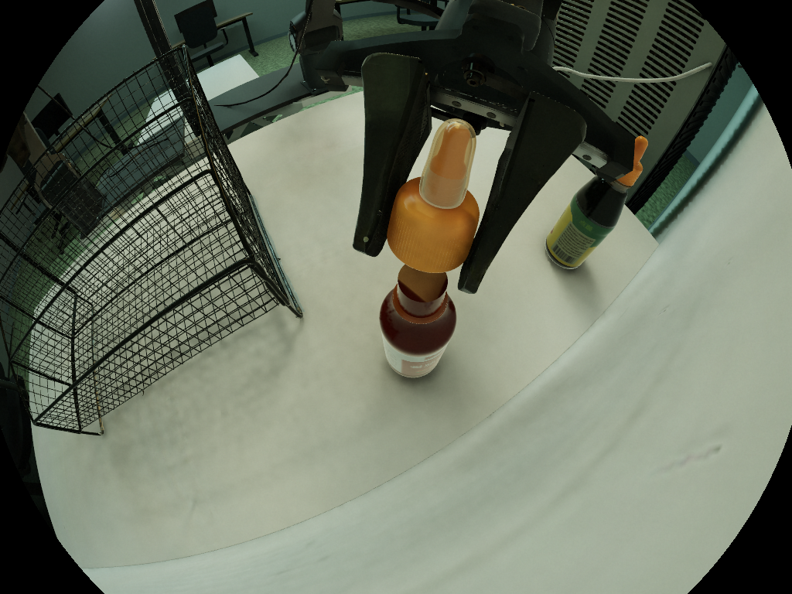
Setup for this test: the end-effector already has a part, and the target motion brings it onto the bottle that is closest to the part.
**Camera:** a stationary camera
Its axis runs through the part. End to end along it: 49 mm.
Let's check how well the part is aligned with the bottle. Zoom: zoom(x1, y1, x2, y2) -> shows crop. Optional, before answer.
zoom(290, 70, 560, 340)
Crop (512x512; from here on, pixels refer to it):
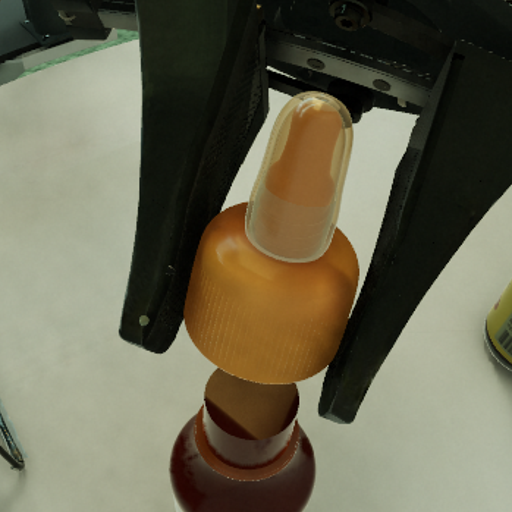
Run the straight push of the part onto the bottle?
No. Tilt the part's back end 6° left and 7° closer to the camera, pivoting on its leading end. Then slide it straight on.
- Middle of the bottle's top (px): [252, 396]
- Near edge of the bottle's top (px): [245, 440]
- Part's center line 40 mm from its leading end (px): [310, 152]
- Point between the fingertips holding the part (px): [239, 378]
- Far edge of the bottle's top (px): [258, 356]
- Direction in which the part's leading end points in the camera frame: [-0.11, 0.52, 0.85]
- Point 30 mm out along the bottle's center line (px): [262, 328]
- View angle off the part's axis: 44°
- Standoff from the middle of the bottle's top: 32.5 mm
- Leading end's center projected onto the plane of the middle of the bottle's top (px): [252, 396]
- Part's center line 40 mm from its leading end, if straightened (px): [283, 164]
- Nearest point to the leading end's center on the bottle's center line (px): [263, 321]
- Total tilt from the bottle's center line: 9°
